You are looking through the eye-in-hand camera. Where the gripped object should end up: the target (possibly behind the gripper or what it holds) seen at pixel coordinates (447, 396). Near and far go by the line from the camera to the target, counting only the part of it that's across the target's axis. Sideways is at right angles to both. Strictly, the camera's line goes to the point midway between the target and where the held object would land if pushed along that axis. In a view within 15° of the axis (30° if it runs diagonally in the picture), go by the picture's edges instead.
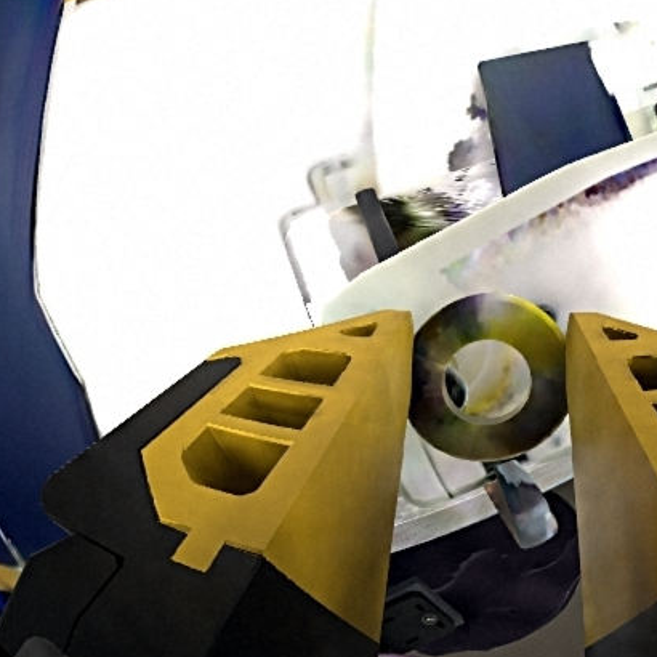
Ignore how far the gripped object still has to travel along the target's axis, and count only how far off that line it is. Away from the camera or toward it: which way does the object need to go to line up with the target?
away
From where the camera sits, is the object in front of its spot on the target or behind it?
in front
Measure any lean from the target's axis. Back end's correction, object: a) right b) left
a
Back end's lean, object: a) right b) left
b
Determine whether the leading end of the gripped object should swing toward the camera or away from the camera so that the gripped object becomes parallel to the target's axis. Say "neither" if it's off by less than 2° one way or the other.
Toward
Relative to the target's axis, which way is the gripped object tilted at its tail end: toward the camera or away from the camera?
Toward
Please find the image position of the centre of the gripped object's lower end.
[485, 377]
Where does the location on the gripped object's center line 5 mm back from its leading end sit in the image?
[485, 382]
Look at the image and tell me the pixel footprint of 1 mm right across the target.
4.1
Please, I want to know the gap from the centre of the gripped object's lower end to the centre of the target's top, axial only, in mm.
16 mm
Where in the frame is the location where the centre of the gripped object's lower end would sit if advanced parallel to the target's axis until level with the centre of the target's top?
[468, 359]
